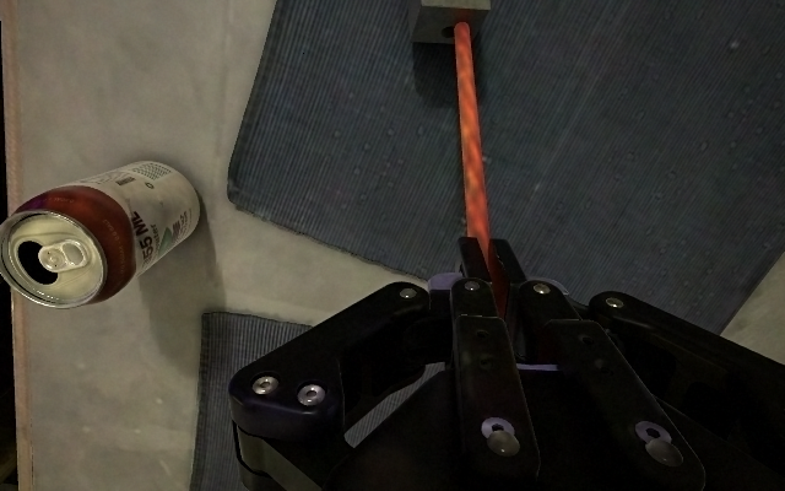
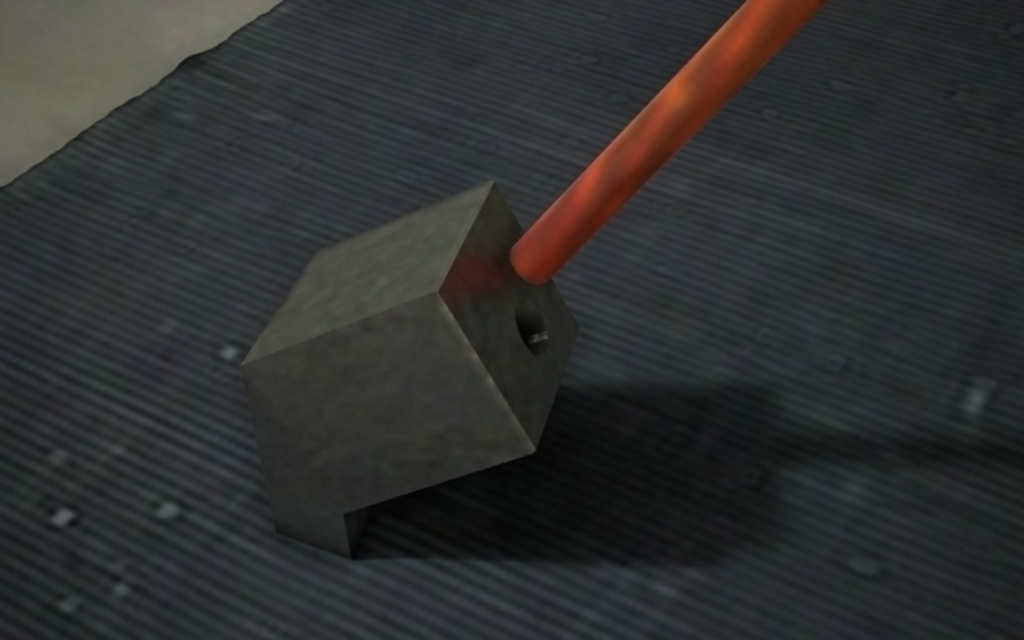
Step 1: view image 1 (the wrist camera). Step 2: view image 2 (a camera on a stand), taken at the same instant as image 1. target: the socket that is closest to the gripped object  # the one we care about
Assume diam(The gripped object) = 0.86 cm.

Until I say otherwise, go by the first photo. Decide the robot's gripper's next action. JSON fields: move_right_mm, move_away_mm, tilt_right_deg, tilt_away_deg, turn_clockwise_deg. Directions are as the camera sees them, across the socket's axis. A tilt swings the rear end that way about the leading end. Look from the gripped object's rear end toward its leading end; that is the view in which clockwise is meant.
{"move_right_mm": -7.0, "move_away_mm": 7.7, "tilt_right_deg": 0, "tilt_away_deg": 26, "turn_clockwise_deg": 0}
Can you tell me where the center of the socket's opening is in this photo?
[449, 32]
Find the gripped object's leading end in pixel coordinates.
[461, 28]
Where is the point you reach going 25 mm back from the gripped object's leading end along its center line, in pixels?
[463, 54]
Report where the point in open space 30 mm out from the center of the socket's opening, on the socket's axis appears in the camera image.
[452, 78]
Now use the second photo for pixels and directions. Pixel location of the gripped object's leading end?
[529, 264]
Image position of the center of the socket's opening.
[531, 326]
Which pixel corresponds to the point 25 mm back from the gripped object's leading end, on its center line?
[610, 181]
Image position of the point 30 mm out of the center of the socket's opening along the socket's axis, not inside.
[682, 272]
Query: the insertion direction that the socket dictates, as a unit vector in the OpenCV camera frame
[-0.85, 0.31, 0.43]
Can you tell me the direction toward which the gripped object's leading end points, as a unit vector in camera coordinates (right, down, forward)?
[-0.53, 0.53, 0.66]
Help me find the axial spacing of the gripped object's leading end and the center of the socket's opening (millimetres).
3.9
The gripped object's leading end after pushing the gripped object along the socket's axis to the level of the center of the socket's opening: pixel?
[510, 271]
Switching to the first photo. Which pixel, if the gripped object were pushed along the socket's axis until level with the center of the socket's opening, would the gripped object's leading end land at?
[461, 22]
